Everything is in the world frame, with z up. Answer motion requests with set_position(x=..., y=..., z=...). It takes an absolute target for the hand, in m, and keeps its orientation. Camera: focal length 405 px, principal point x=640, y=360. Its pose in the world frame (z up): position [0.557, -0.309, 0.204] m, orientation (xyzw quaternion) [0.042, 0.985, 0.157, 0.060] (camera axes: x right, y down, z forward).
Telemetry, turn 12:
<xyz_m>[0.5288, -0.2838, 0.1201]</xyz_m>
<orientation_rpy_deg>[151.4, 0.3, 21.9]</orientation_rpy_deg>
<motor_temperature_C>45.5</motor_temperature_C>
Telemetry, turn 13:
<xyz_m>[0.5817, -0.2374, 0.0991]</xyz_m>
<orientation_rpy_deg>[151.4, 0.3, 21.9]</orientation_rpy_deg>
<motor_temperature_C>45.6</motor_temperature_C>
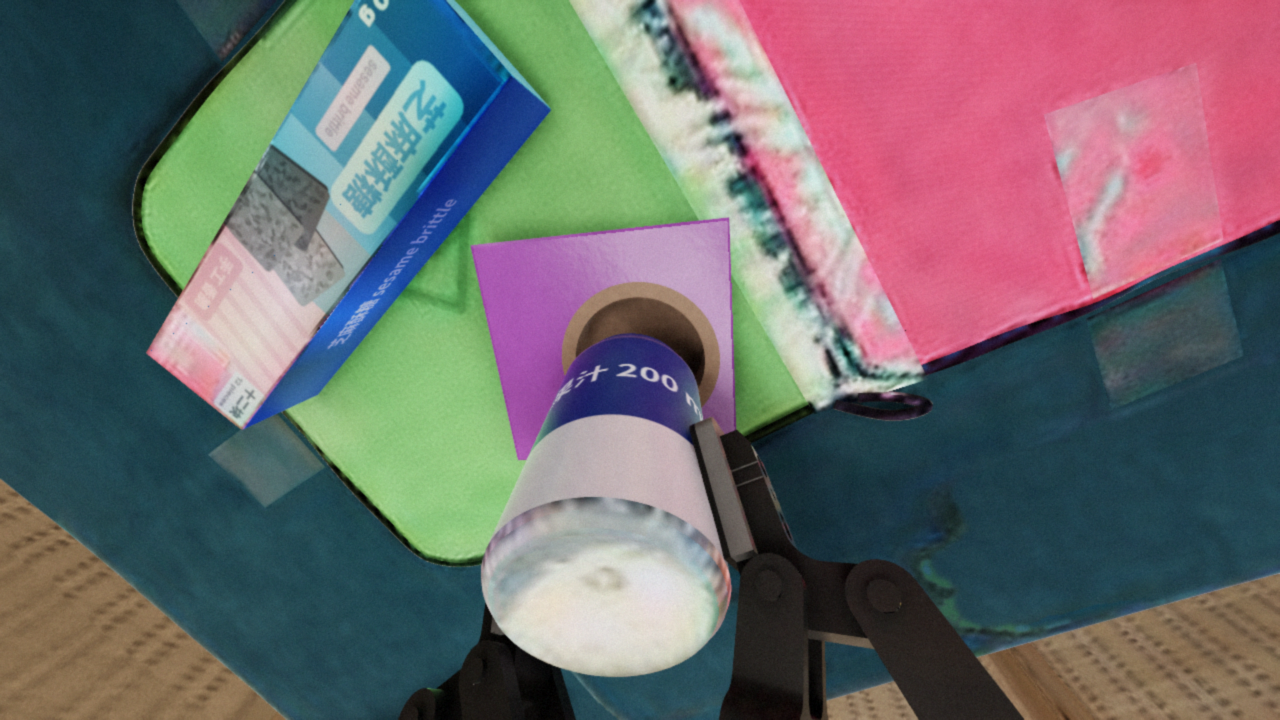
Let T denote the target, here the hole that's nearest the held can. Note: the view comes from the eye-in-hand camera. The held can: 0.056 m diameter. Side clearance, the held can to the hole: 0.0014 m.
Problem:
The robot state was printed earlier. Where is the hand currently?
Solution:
[0.5817, -0.2374, 0.0991]
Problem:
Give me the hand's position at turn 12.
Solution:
[0.5288, -0.2838, 0.1201]
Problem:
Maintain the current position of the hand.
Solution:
set_position(x=0.5817, y=-0.2374, z=0.0991)
